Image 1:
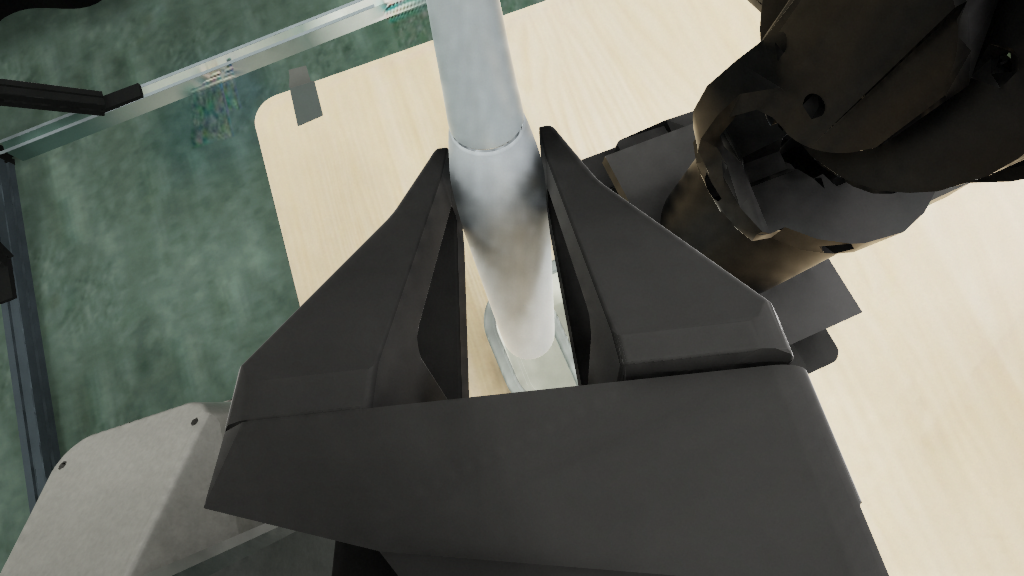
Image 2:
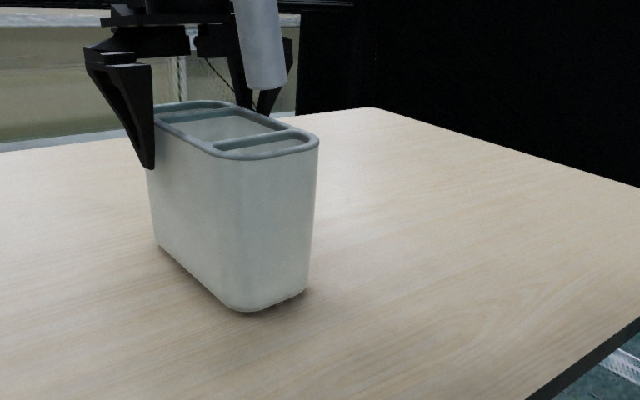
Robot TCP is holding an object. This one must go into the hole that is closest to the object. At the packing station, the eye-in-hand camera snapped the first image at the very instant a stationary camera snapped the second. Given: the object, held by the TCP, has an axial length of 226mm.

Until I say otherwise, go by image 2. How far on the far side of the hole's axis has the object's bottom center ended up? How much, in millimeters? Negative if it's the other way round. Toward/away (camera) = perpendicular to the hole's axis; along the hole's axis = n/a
-0.1
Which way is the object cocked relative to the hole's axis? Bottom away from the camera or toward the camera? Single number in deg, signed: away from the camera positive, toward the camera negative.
3
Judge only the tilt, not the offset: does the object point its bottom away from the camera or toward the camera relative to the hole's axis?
away
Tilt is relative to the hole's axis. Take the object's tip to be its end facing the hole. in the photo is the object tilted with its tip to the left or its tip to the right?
right
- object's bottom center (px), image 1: (528,335)
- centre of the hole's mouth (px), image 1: (530,344)
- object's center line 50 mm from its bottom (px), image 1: (521,296)
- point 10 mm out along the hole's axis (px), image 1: (530,342)
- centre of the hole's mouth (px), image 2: (267,142)
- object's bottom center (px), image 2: (267,85)
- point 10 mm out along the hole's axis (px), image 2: (268,126)
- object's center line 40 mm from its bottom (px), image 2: (257,15)
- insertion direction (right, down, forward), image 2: [-0.05, 0.92, 0.39]
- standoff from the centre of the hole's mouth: 35.6 mm
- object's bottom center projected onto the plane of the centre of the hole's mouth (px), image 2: (267,142)
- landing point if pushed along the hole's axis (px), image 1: (530,344)
